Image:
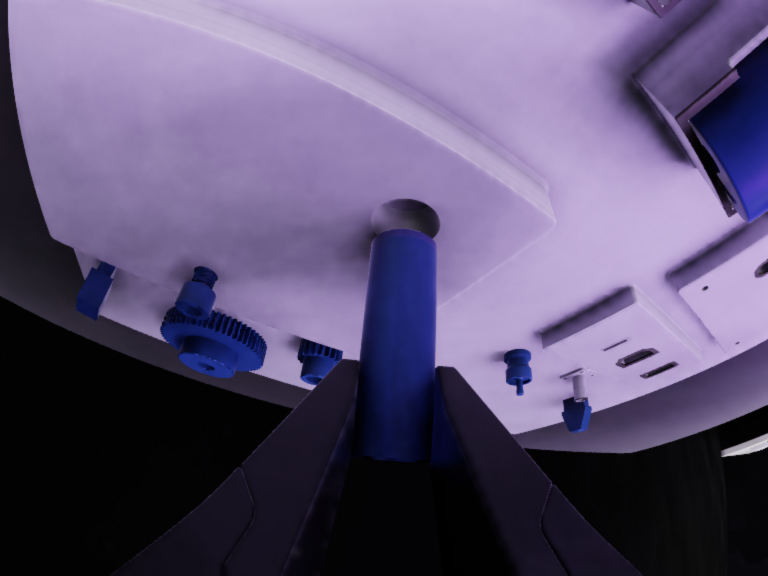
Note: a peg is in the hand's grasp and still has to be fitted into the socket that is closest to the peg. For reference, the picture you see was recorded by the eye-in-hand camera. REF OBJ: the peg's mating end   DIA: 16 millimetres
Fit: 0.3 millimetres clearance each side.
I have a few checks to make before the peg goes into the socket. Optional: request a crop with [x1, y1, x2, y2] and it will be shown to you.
[240, 146, 670, 576]
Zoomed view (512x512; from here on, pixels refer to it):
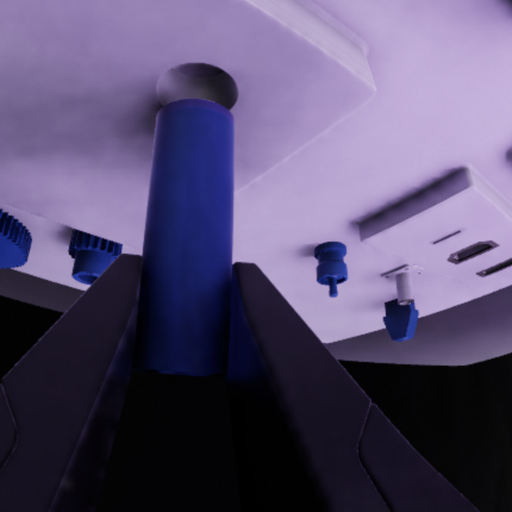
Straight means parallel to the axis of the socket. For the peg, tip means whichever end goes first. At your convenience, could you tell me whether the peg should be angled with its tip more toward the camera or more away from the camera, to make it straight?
Away
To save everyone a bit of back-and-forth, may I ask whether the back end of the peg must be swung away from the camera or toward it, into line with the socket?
Toward
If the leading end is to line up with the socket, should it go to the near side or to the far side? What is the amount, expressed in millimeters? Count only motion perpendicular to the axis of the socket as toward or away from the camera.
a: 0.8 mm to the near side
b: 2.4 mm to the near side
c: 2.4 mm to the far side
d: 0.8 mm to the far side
b
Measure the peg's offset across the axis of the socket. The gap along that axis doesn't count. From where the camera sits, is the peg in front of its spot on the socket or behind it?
behind
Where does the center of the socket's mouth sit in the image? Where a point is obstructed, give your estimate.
[197, 93]
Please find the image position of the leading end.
[195, 119]
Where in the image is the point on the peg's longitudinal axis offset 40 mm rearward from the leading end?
[182, 320]
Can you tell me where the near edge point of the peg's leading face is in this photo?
[197, 96]
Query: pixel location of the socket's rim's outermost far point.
[195, 120]
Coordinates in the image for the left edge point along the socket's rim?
[156, 90]
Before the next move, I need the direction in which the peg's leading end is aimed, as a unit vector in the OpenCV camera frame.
[0.08, -0.89, 0.44]
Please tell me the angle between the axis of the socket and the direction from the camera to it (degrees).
46°
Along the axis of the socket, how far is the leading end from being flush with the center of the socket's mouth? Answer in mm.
5.1 mm
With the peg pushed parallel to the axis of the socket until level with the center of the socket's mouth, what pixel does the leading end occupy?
[196, 101]
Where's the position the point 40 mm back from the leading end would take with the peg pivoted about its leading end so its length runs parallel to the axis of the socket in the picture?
[180, 313]
